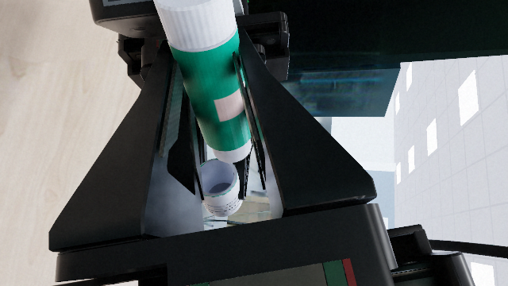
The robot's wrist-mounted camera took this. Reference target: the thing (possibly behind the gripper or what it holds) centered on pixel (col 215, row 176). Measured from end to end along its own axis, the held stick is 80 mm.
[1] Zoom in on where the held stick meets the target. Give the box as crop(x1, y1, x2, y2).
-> crop(170, 30, 360, 220)
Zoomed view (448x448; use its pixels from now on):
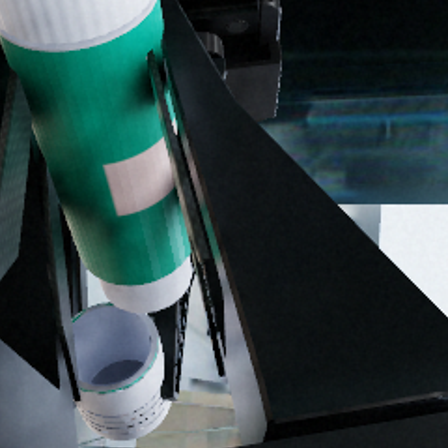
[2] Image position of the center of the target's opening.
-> [106, 344]
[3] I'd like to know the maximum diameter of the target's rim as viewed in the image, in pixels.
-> 91
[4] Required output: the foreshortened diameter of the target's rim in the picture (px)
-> 77
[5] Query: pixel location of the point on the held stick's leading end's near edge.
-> [158, 310]
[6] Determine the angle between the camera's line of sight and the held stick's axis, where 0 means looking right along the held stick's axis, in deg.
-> 38
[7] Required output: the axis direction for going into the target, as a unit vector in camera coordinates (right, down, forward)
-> [0.08, 0.58, 0.81]
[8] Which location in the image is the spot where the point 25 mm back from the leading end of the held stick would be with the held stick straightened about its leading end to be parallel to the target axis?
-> [128, 198]
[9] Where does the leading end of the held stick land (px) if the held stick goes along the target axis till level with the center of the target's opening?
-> [157, 322]
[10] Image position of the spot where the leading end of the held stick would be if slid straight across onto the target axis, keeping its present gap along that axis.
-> [90, 298]
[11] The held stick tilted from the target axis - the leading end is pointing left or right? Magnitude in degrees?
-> 1 degree right
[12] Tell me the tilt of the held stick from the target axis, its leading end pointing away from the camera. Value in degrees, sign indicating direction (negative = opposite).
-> -2
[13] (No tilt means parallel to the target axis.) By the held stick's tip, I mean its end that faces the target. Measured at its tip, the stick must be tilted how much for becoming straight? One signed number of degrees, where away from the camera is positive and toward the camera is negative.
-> +2°
